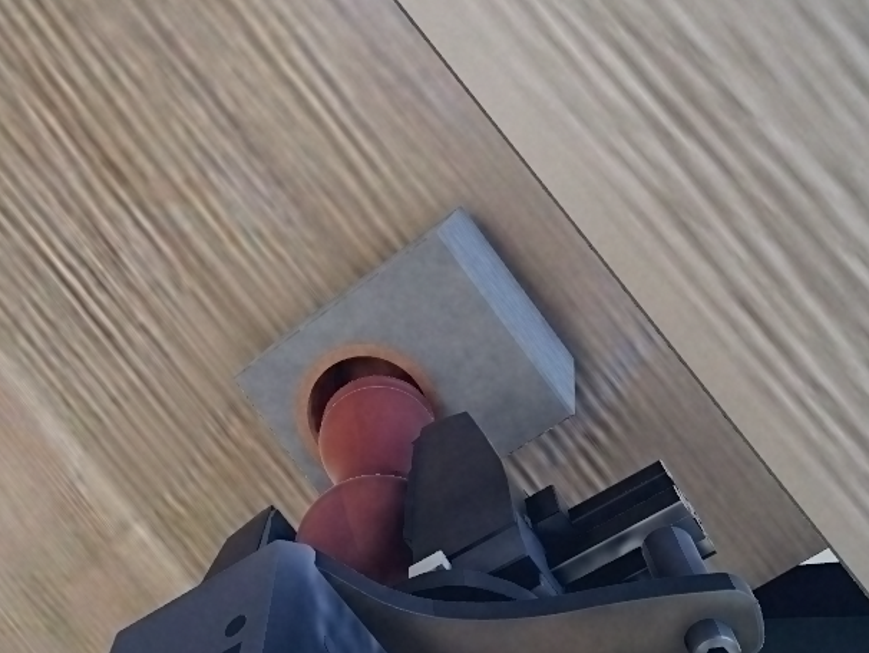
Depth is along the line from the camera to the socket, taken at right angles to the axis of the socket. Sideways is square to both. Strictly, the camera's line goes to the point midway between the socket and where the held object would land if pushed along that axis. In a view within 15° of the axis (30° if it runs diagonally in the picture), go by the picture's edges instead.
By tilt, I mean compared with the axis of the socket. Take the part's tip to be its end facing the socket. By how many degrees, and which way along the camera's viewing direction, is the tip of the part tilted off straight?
2° toward the camera
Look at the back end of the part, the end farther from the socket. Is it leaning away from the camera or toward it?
Away
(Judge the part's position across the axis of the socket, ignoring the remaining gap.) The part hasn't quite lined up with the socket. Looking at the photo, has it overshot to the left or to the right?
It has overshot to the right.
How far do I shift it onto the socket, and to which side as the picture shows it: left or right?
3.0 mm to the left
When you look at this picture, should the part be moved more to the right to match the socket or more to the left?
left
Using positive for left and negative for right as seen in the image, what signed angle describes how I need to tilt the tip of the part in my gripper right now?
-14°
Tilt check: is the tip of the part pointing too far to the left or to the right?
left
